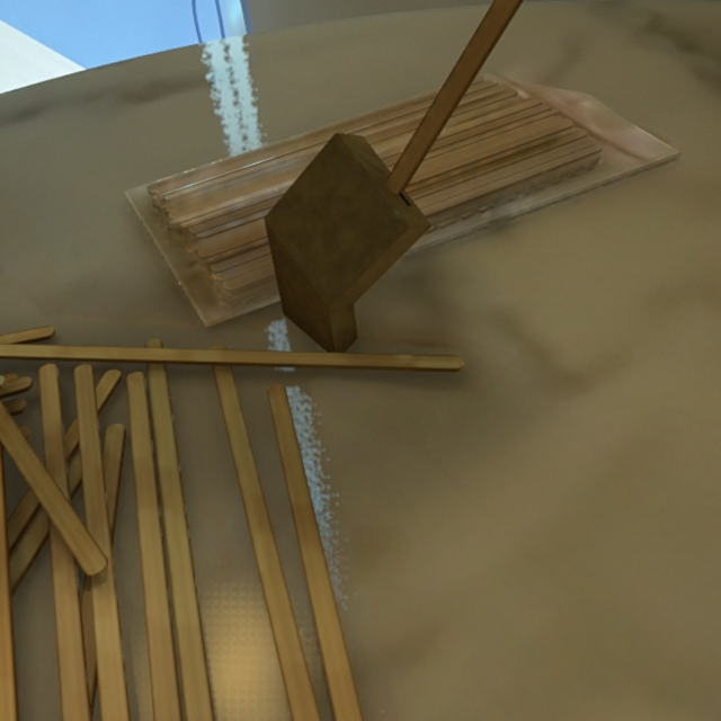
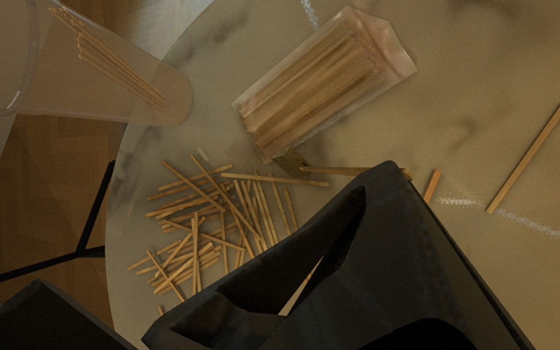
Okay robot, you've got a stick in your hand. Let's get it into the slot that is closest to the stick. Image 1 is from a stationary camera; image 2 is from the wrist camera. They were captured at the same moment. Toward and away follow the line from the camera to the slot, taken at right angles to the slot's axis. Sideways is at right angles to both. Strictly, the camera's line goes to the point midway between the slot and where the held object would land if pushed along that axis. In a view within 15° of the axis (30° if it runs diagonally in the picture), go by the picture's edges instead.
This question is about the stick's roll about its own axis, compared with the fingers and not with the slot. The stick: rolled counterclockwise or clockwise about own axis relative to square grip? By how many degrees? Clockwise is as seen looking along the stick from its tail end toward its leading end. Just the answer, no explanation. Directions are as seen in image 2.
Counterclockwise, 5.7°
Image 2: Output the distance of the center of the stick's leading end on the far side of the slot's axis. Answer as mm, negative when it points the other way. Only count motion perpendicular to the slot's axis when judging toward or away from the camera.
-4.9
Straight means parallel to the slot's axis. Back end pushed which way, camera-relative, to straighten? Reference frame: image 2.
Away from the camera.
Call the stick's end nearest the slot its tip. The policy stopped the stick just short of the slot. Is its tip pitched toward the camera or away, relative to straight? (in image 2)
Its tip is pitched away from the camera.
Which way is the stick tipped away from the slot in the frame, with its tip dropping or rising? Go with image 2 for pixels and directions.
rising
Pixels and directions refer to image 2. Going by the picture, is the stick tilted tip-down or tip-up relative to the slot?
tip-up
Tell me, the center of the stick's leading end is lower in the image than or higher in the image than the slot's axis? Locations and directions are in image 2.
Lower
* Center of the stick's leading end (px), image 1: (391, 190)
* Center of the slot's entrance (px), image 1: (403, 197)
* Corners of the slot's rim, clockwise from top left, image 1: (394, 188), (398, 188), (411, 206), (407, 206)
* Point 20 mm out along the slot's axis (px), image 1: (459, 138)
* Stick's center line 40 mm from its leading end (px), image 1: (482, 43)
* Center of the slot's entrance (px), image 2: (305, 164)
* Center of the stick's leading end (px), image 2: (301, 168)
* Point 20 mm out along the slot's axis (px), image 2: (316, 163)
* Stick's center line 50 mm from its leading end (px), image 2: (320, 169)
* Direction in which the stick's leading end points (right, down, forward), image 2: [-0.16, -0.04, 0.99]
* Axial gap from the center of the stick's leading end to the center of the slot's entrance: 1.1 mm
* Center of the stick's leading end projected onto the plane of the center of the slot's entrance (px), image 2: (300, 168)
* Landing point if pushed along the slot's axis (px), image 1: (388, 193)
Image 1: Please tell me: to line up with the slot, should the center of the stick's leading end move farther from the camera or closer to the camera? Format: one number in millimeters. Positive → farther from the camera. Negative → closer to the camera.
4.9
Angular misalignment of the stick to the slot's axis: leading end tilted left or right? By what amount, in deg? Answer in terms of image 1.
Right, 10.3°
